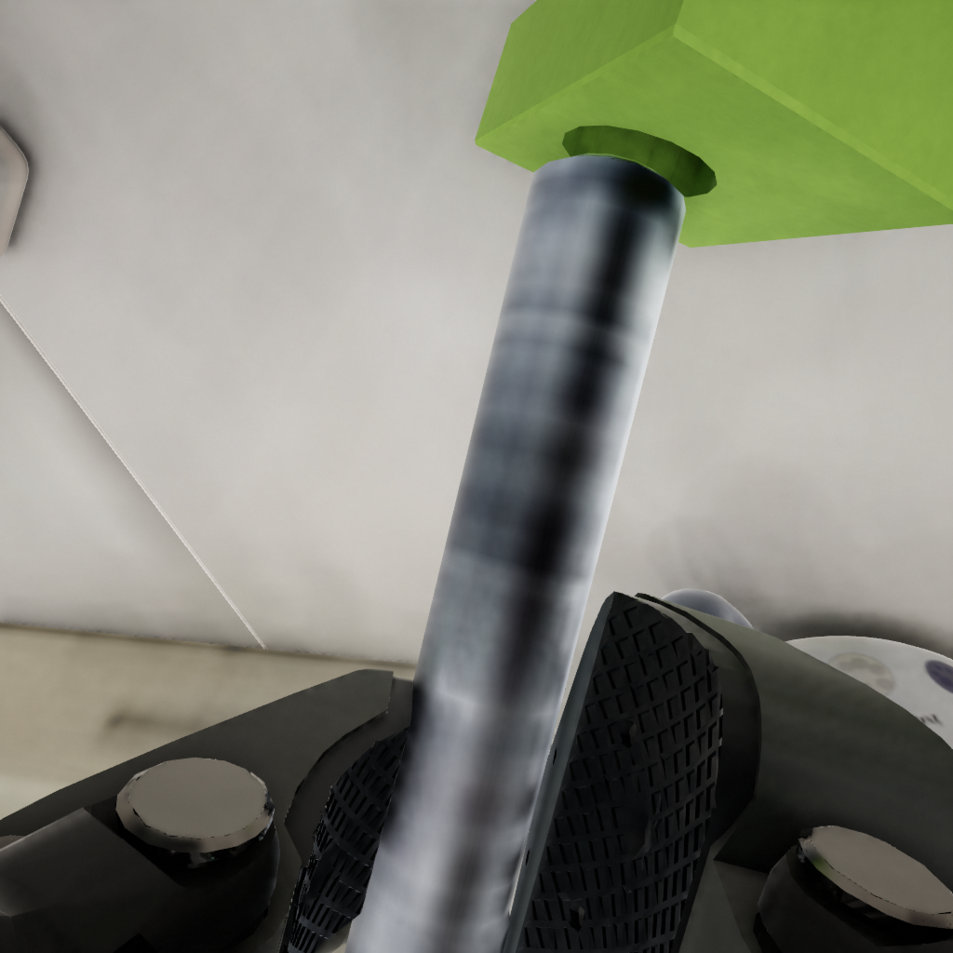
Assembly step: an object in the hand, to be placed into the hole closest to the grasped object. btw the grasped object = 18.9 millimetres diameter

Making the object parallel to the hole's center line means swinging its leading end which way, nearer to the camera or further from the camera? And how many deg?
8 degrees nearer

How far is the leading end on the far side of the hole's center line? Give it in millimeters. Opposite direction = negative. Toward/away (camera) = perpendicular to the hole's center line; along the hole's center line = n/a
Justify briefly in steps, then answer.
Leading end at [610, 182], hole at [638, 163]
Gap along the axis ≈ 3.5 mm
Pushed straight in, it lands at [620, 153]
Its miss has a component of 4.9 px nearer to the camera
Scale that way ≈ 2.93 px/mm
Offset = 4.9 / 2.93 = 1.7 mm
=> -1.7

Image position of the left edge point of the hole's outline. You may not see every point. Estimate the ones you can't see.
[561, 140]

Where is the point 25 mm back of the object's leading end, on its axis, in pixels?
[562, 380]

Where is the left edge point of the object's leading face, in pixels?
[539, 166]

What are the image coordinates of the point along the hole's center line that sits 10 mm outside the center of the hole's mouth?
[610, 243]

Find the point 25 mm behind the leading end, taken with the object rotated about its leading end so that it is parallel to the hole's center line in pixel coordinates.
[543, 377]

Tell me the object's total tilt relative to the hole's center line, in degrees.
10
